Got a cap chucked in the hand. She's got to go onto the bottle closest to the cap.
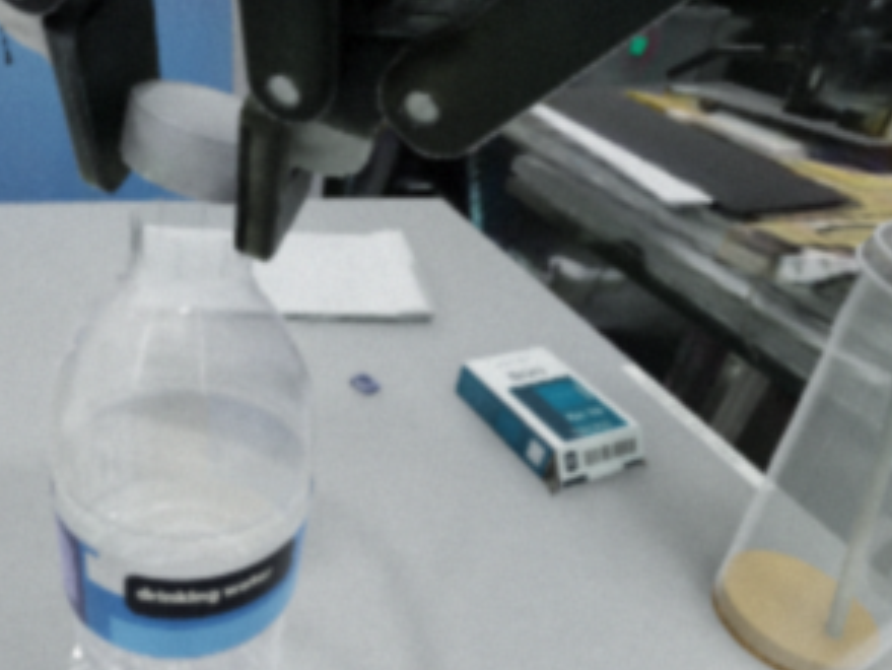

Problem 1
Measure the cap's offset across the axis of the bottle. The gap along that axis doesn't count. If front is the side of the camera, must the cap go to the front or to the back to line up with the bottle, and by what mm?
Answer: To the front, 3 mm.
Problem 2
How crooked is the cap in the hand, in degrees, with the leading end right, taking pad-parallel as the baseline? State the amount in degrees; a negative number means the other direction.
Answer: 0
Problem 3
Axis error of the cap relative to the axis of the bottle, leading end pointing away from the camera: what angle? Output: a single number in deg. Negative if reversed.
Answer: 2
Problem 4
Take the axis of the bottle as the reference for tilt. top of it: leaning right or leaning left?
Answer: right
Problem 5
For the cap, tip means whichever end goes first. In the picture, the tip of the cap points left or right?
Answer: left
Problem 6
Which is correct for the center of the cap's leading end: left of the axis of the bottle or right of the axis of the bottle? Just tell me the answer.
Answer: Right
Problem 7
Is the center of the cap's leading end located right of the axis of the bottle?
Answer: Yes
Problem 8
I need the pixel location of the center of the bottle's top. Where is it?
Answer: [191, 217]
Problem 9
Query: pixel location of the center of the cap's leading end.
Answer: [197, 171]
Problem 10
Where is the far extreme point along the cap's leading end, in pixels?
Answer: [198, 144]
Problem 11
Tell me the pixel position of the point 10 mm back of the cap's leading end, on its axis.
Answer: [209, 120]
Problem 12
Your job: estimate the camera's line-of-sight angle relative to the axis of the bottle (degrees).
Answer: 67°
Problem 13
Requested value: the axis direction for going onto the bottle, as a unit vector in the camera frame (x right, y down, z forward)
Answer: [-0.11, 0.82, 0.56]
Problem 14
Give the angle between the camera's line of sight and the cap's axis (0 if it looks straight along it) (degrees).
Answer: 69°
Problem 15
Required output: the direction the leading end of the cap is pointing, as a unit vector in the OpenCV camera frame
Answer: [-0.30, 0.78, 0.55]
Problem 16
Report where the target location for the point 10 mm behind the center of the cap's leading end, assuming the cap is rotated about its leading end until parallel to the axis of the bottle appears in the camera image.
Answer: [199, 117]
